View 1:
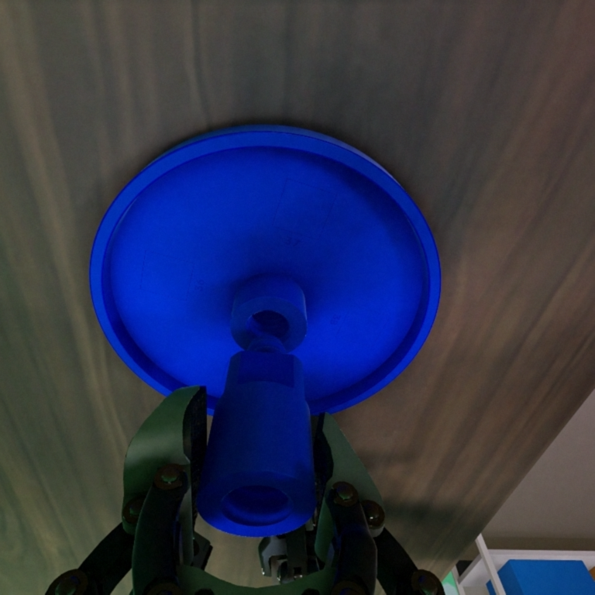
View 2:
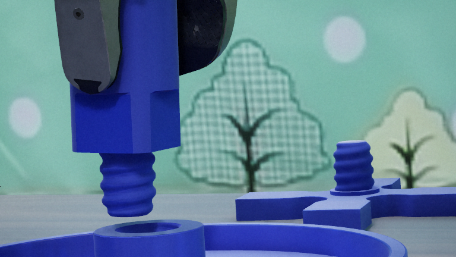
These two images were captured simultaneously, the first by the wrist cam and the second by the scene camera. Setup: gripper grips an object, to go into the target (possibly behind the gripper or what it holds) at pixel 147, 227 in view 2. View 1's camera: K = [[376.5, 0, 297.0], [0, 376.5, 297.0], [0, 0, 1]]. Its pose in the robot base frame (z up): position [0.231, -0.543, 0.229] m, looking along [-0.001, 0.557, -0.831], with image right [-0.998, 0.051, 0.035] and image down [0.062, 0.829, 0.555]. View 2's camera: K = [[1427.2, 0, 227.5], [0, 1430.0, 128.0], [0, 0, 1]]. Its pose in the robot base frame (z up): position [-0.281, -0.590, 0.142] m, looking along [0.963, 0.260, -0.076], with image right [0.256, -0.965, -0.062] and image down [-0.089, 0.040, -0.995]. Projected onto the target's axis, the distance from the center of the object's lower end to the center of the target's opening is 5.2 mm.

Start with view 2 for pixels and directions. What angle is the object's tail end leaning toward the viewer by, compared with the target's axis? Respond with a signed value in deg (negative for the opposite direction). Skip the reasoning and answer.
0
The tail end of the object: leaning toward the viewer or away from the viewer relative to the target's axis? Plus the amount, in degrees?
0°
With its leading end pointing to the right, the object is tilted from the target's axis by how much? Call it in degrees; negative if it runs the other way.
-2
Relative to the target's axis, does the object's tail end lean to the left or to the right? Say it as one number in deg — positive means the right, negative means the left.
2
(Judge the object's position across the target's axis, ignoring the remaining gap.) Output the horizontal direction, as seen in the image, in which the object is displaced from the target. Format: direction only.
left
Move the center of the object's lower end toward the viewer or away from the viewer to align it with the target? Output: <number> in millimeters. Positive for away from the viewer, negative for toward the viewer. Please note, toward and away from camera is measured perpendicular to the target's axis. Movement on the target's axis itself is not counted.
-3.8
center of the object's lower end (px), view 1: (266, 345)
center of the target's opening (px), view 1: (268, 329)
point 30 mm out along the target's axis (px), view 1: (266, 367)
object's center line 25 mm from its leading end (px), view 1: (264, 377)
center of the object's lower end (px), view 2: (130, 214)
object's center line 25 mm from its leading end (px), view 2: (127, 151)
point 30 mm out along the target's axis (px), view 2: (142, 151)
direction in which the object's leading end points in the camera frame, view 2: [0.03, 1.00, 0.08]
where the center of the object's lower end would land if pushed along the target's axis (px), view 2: (130, 227)
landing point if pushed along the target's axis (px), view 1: (267, 339)
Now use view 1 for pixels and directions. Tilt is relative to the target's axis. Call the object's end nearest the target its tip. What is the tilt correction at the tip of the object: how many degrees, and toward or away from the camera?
2° toward the camera
